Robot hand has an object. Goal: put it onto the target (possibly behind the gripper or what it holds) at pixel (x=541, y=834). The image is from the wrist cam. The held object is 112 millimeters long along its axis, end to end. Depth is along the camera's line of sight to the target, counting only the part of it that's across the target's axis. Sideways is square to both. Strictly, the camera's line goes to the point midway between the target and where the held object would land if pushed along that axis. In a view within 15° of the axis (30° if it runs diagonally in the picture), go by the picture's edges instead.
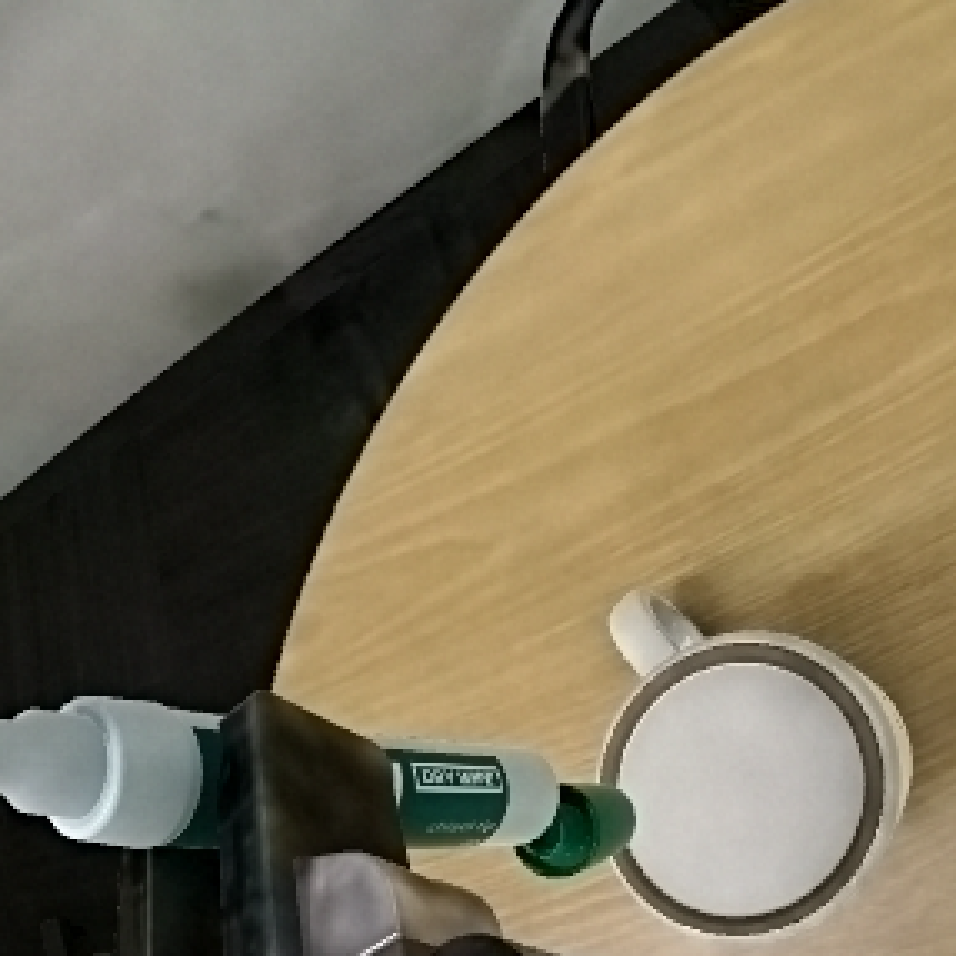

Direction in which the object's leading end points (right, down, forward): [0.65, 0.34, 0.68]
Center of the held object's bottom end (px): x=515, y=795
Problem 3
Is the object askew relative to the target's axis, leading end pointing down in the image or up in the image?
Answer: Down
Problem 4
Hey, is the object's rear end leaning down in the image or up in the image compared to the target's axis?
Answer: Up
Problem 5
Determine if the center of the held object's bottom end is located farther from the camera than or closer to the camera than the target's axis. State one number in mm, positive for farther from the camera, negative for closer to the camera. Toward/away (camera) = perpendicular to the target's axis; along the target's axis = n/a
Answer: 1
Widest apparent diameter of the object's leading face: 98 px
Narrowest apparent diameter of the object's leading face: 87 px
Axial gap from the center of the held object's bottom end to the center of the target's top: 5 mm
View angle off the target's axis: 27 degrees
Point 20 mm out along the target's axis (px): x=487, y=845
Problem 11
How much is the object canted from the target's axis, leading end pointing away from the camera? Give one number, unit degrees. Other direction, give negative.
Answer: -1
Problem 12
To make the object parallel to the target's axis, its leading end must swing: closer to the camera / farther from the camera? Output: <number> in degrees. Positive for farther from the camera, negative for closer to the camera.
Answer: 1
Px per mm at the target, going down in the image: 5.3
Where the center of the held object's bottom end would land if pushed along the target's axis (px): x=528, y=794
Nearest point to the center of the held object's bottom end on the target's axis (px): x=528, y=836
